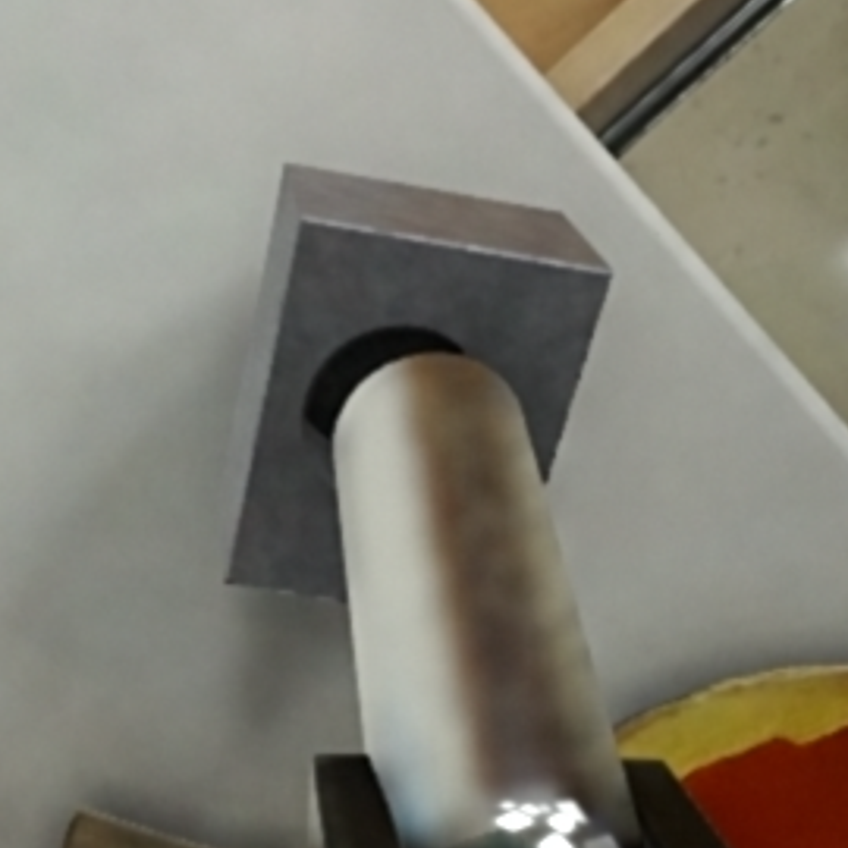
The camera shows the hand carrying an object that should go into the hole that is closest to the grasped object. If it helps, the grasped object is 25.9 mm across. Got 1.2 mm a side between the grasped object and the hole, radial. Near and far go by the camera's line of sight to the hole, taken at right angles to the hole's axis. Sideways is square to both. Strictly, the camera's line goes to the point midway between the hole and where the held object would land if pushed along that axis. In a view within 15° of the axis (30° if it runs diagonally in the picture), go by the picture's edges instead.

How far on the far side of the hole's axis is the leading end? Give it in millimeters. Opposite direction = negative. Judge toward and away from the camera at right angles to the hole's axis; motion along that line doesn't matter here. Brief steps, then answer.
Leading end at (426, 433), hole at (394, 418)
Gap along the axis ≈ 20.8 mm
Pushed straight in, it lands at (408, 384)
Its miss has a component of 26.4 px towards the camera
Scale that way ≈ 6.32 px/mm
Offset = 26.4 / 6.32 = 4.2 mm
Answer: -4.2

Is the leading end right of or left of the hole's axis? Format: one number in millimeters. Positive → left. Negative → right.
-3.5

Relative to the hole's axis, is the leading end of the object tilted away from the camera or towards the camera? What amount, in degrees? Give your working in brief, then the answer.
If it were straight, the object would be seen about 22° from end-on
It's seen about 31° from end-on
Its tail end leans 31 - 22 = 9° away from the camera, so its leading end points towards the camera
Answer: 9 deg towards

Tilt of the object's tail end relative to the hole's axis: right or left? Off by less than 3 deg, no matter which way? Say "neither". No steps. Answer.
left
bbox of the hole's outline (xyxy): [301, 324, 488, 506]
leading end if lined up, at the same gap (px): (411, 469)
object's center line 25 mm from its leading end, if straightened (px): (453, 504)
